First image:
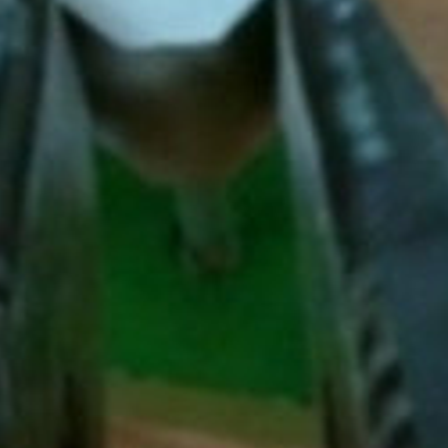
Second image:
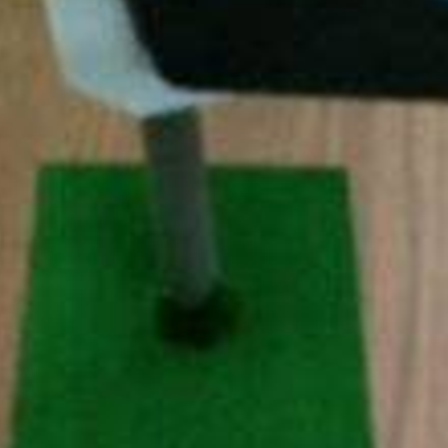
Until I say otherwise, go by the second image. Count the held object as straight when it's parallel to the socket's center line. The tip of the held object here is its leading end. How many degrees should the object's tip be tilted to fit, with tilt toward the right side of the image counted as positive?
-3.0°
